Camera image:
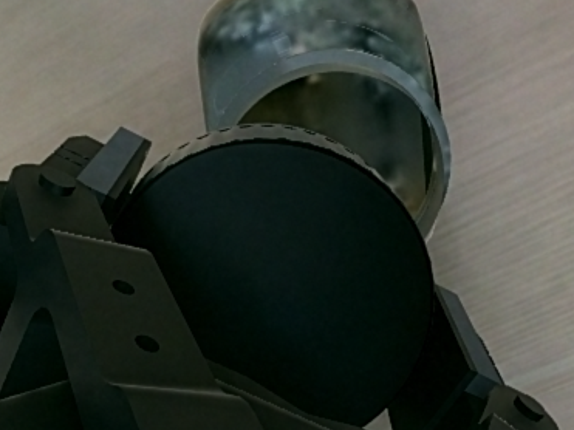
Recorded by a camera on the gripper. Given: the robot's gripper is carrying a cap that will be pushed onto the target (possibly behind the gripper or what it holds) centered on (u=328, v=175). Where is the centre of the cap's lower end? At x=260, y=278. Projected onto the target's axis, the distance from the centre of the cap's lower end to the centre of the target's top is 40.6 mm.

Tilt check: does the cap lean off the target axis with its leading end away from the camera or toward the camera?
Away
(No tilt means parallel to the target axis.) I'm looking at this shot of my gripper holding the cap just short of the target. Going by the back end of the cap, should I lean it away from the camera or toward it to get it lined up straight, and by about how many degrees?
Away from the camera, 9°
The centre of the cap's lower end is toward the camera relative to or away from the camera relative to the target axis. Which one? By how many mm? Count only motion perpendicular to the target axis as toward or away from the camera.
5.8 mm away
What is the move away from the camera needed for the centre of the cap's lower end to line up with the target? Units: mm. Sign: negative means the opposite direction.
-5.8
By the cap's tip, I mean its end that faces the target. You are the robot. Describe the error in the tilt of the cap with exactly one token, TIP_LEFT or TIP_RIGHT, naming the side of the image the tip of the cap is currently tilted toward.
TIP_LEFT
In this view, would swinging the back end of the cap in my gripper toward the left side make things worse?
No
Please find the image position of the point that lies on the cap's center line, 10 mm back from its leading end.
x=263, y=294
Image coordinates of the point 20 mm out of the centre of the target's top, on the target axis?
x=336, y=204
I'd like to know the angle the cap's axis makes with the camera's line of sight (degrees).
19
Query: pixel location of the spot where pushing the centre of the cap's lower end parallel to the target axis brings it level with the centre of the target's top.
x=260, y=205
